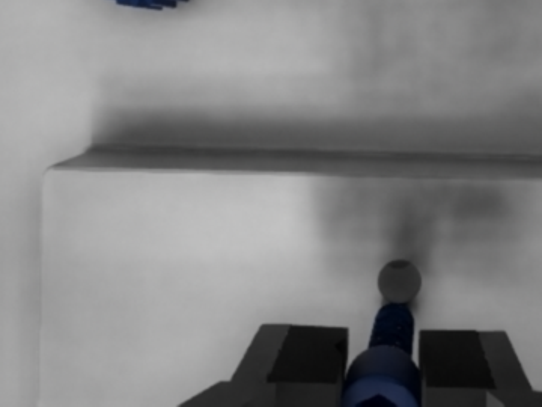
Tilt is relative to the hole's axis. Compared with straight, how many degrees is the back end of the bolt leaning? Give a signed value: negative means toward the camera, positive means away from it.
-6.4°

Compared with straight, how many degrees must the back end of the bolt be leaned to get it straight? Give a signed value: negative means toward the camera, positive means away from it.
+6.4°

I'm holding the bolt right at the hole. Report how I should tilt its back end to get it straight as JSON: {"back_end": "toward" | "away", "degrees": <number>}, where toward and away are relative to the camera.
{"back_end": "away", "degrees": 6.4}

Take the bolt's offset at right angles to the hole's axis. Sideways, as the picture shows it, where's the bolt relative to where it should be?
Too far left

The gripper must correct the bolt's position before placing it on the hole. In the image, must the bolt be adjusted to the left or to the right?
To the right

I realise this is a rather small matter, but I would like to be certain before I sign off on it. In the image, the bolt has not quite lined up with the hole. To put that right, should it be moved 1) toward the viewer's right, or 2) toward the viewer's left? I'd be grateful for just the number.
1

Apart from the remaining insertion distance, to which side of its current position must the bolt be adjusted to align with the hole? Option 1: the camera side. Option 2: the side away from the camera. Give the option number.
1

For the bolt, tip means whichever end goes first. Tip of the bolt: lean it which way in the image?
Left

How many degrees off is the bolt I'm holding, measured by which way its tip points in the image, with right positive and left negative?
5.7°
